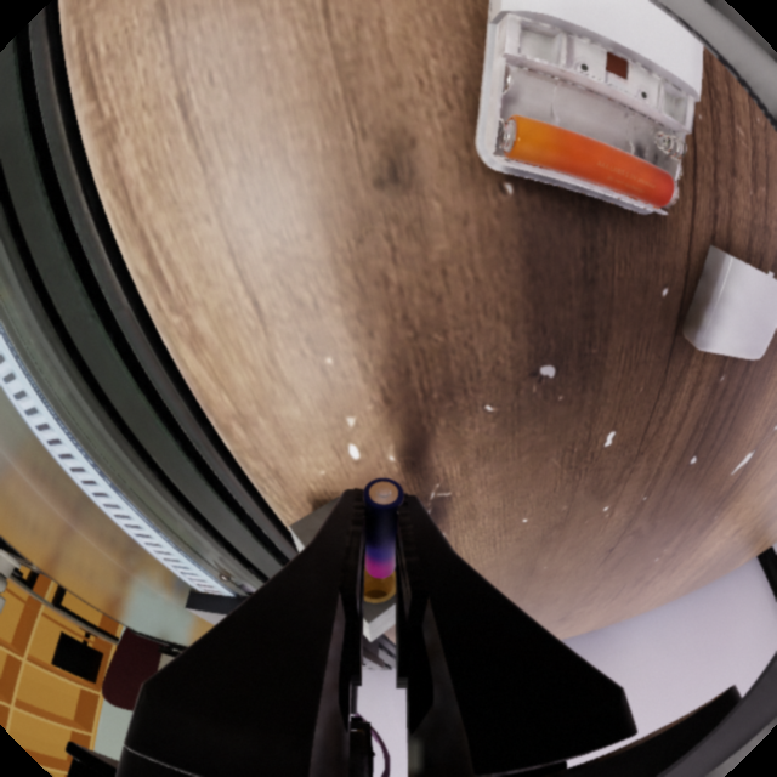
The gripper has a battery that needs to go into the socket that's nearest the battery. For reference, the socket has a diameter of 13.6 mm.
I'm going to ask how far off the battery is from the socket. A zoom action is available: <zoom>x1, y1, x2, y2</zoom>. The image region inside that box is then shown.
<zoom>330, 480, 460, 610</zoom>
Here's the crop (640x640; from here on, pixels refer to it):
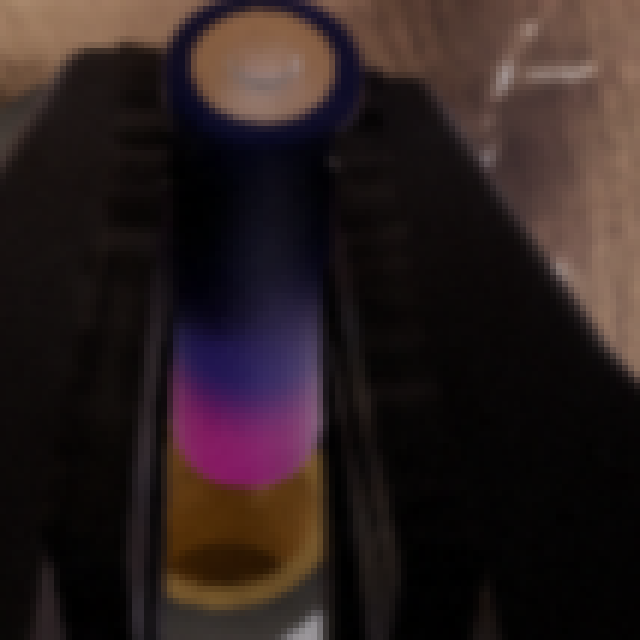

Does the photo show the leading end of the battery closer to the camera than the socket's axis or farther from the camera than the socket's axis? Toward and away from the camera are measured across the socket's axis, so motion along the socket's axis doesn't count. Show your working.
Leading end at [246, 427], socket at [222, 503]
Gap along the axis ≈ 9.7 mm
Pushed straight in, it lands at [246, 478]
Its miss has a component of 25.2 px farther from the camera
Scale that way ≈ 11.98 px/mm
Offset = 25.2 / 11.98 = 2.1 mm
Answer: farther

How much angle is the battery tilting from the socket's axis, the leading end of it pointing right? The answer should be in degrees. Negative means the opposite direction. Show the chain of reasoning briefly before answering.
Leading end at [246, 427]
30 mm back along its center line: [256, 205]
If it were straight, that would be at [246, 211]
The difference has a component of 10.4 px right
At about 17.87 px/mm, that's 10.4 / 17.87 = 0.6 mm
Its back end leans asin(0.6 / 30) = 1° that way, so its leading end points left
Answer: -1

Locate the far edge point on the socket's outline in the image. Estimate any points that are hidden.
[221, 423]

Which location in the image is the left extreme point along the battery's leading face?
[172, 426]

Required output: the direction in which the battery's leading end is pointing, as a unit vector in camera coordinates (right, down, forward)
[-0.04, 0.81, 0.59]
